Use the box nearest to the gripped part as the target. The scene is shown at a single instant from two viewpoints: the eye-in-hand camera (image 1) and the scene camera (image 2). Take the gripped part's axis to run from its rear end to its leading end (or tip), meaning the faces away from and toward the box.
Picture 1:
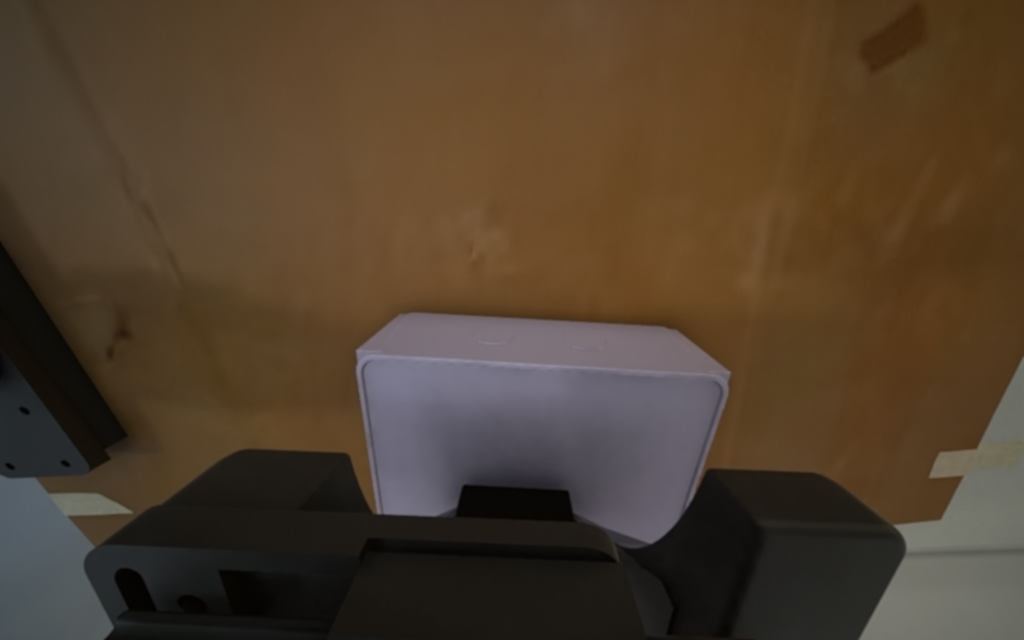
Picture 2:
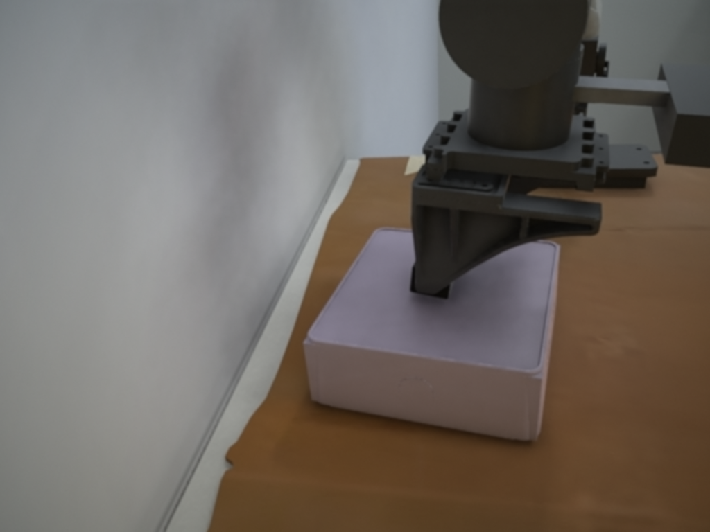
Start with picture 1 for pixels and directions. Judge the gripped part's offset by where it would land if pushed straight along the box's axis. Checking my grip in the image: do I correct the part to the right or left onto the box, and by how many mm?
Right, 7.2 mm

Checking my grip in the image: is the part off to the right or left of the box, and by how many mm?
Left, 7.2 mm

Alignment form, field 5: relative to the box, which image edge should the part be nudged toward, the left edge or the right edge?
Right edge

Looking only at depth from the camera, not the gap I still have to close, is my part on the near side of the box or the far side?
It's on the far side.

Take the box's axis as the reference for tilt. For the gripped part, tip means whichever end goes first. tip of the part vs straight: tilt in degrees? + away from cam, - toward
+7°
